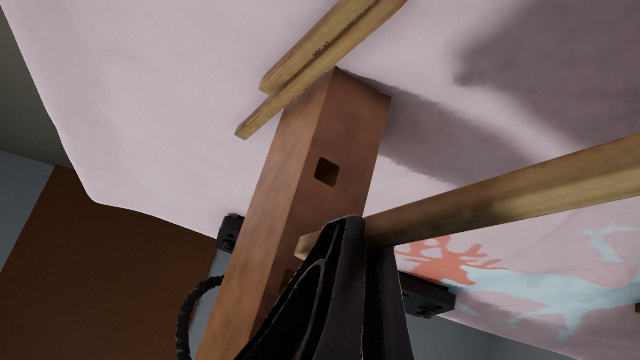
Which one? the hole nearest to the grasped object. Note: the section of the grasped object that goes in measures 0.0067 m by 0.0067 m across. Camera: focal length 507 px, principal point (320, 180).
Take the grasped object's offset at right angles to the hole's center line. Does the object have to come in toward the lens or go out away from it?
out
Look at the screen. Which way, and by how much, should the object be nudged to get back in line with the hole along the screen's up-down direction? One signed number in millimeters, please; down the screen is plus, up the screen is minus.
+10.0 mm
